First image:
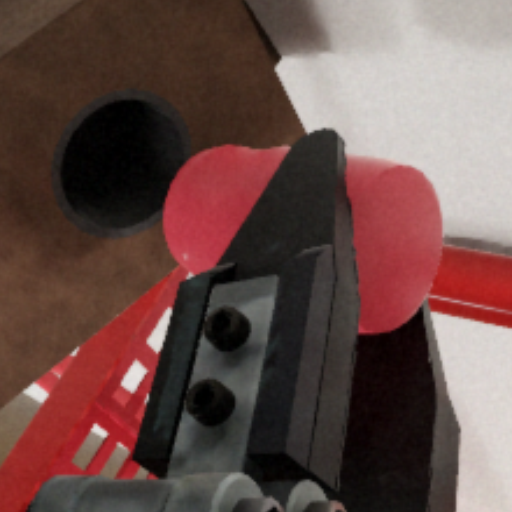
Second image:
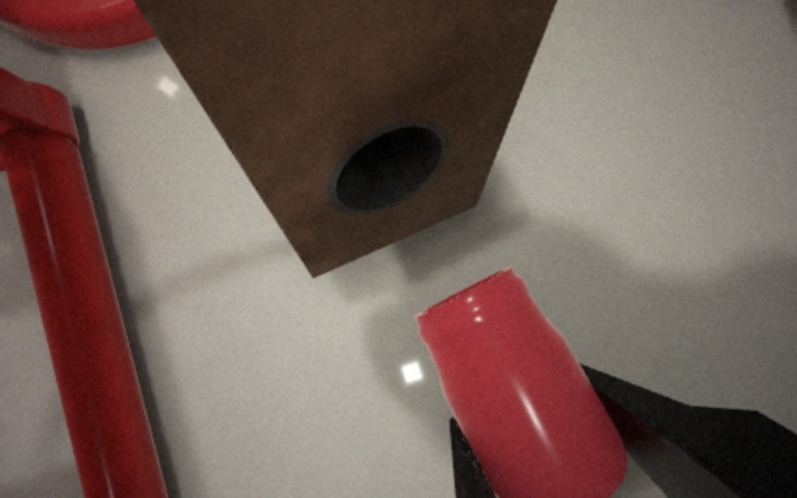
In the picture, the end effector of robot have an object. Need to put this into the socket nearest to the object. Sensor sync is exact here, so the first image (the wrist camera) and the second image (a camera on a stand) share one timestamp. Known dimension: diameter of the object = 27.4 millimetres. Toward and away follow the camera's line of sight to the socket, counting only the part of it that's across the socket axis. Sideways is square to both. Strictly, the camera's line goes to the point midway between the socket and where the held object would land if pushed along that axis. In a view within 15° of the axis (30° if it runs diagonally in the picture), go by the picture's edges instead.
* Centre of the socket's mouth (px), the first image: [124, 165]
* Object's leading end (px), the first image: [214, 211]
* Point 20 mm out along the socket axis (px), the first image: [170, 196]
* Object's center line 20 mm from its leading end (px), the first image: [295, 229]
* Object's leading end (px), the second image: [461, 292]
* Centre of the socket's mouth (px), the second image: [390, 173]
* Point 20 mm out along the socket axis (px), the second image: [428, 237]
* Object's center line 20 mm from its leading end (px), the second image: [508, 377]
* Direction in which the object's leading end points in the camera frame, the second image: [-0.46, -0.87, 0.15]
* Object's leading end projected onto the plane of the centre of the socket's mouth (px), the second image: [393, 176]
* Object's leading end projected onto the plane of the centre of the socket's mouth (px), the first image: [128, 158]
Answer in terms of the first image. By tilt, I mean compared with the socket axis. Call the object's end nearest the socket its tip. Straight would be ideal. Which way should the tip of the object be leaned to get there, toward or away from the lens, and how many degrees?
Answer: Away from the lens, 3°
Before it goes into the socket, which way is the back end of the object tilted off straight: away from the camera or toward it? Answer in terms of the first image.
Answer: The back end is tilted 3° away from the camera.
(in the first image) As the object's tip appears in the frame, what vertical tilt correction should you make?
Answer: Tip tilted up
